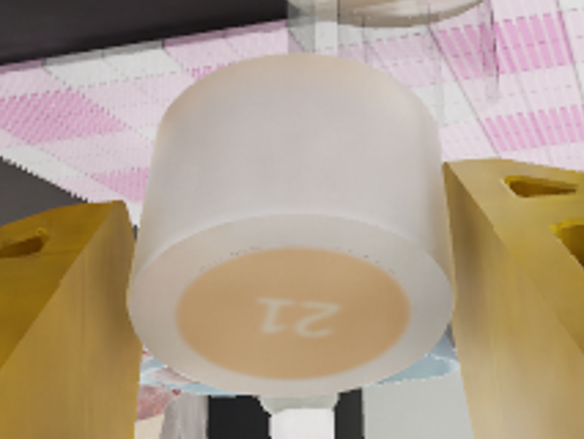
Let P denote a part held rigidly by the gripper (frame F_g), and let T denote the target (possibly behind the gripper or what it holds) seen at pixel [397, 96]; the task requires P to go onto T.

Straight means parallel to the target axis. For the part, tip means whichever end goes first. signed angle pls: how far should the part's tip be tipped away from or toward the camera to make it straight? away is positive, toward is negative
-22°
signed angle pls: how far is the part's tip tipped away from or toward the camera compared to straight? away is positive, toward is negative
+22°
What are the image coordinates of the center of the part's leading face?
(300, 153)
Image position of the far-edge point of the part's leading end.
(306, 241)
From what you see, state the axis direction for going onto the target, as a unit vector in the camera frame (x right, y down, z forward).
[-0.07, -0.89, 0.46]
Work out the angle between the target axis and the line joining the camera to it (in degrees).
68°
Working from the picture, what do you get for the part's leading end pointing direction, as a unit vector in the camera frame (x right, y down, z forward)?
[-0.08, -0.64, 0.76]
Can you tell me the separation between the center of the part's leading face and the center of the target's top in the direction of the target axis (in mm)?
6.2 mm
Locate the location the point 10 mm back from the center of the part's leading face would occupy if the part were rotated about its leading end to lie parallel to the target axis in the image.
(300, 253)
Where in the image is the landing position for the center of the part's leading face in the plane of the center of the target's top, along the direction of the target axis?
(300, 96)
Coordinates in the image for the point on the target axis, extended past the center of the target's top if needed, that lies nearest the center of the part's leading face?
(399, 152)
